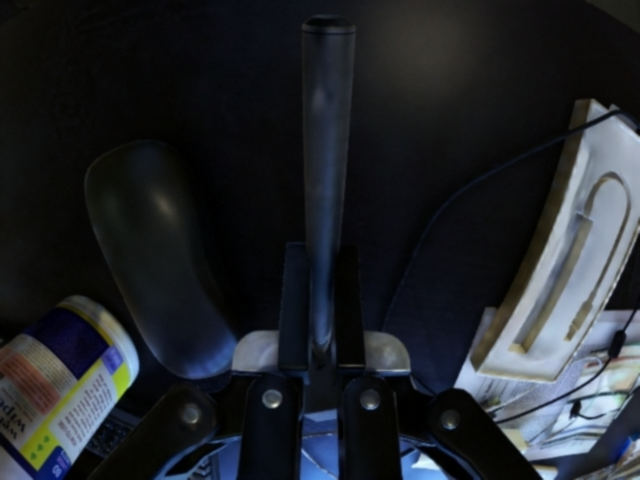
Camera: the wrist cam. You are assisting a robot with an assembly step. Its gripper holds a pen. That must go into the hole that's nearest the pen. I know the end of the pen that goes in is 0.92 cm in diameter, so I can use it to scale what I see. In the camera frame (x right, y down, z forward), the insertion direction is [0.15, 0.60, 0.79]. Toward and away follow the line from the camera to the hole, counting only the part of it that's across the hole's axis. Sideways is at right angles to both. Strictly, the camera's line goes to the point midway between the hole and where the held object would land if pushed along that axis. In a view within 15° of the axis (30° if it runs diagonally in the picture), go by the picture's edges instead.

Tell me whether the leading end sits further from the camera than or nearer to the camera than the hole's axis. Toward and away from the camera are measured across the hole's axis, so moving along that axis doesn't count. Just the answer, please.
further
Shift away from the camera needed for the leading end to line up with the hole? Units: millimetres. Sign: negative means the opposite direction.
-1.1
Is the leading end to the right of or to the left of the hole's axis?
right
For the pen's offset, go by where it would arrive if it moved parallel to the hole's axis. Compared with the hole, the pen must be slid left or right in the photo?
Left
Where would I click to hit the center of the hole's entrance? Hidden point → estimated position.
(315, 359)
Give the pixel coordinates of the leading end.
(319, 352)
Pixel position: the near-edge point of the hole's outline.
(321, 368)
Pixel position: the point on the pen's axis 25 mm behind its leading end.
(320, 329)
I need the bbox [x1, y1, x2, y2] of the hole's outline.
[304, 348, 327, 370]
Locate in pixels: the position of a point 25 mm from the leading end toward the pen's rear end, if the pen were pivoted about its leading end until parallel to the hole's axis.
(310, 335)
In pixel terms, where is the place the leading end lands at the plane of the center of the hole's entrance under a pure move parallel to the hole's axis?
(320, 354)
